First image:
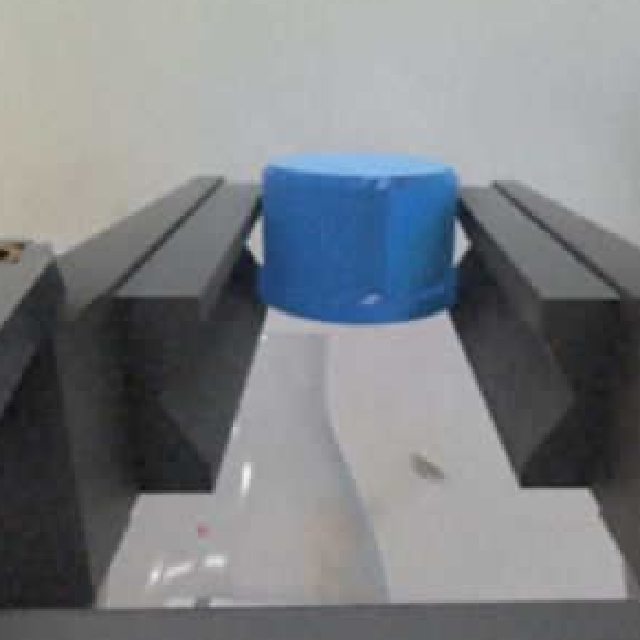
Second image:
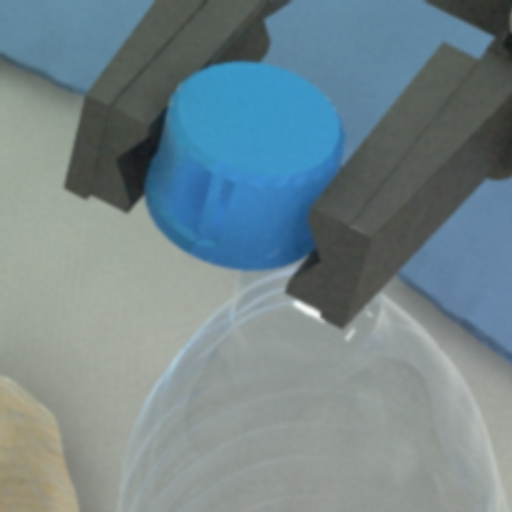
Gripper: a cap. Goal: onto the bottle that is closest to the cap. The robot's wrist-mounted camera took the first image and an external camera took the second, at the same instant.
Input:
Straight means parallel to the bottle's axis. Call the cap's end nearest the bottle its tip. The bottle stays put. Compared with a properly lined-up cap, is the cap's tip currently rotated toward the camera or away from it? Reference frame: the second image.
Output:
The tip is rotated 15° toward the camera.
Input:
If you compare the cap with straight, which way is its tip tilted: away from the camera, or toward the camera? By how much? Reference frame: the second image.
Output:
Toward the camera, 15 degrees
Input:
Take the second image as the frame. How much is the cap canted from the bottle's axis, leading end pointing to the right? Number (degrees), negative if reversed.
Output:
-12
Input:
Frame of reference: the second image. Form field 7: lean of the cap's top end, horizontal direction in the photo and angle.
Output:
Right, 12°
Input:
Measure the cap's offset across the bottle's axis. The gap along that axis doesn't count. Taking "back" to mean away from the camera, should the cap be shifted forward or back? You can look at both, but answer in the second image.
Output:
forward
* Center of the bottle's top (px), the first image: [254, 330]
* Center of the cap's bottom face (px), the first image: [358, 289]
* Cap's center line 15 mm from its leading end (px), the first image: [359, 200]
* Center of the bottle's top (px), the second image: [307, 296]
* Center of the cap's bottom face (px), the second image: [236, 203]
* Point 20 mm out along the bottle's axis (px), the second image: [306, 238]
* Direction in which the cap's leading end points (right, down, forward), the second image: [-0.23, 0.69, 0.69]
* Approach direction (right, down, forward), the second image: [-0.04, 0.49, 0.87]
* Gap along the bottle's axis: 8.5 mm
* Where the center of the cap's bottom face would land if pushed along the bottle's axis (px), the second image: [238, 228]
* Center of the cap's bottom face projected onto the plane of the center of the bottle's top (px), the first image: [354, 340]
